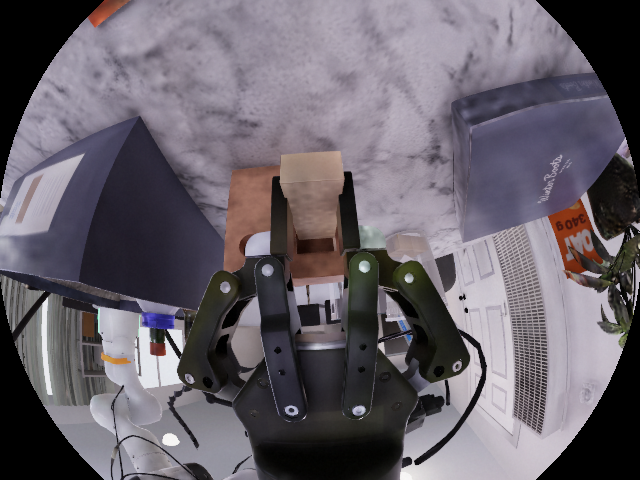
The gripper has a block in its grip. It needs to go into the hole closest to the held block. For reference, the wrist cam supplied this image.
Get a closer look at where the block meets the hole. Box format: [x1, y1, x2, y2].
[220, 120, 380, 280]
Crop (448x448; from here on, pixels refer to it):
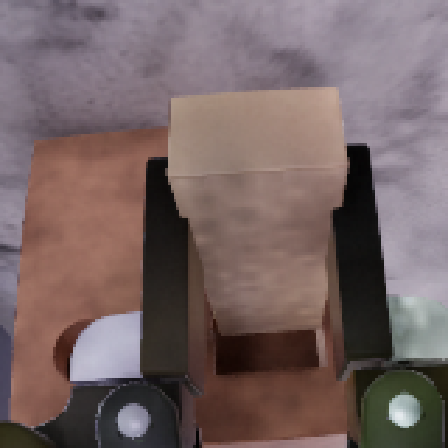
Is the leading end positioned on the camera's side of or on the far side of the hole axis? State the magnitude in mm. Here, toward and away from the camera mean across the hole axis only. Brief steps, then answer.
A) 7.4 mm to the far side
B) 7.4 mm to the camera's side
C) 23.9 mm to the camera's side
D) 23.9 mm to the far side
Leading end at (269, 305), hole at (268, 337)
Gap along the axis ≈ 3.6 mm
Pushed straight in, it lands at (268, 311)
Its miss has a component of 26.6 px away from the camera
Scale that way ≈ 3.61 px/mm
Offset = 26.6 / 3.61 = 7.4 mm
=> A
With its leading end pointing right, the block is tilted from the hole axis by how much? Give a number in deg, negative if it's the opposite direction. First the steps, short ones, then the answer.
Leading end at (269, 305)
50 mm back along its center line: (261, 211)
If it were straight, that would be at (278, 192)
The difference has a component of 15.0 px left
At about 5.56 px/mm, that's 15.0 / 5.56 = 2.7 mm
Its rear end leans asin(2.7 / 50) = 3° that way, so its leading end points right
=> 3
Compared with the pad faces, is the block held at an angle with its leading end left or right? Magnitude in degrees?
0 degrees
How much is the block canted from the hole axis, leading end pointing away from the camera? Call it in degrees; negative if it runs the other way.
5
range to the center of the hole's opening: 15.8 cm
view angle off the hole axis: 21 degrees
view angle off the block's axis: 20 degrees
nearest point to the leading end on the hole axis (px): (268, 332)
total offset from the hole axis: 7.4 mm
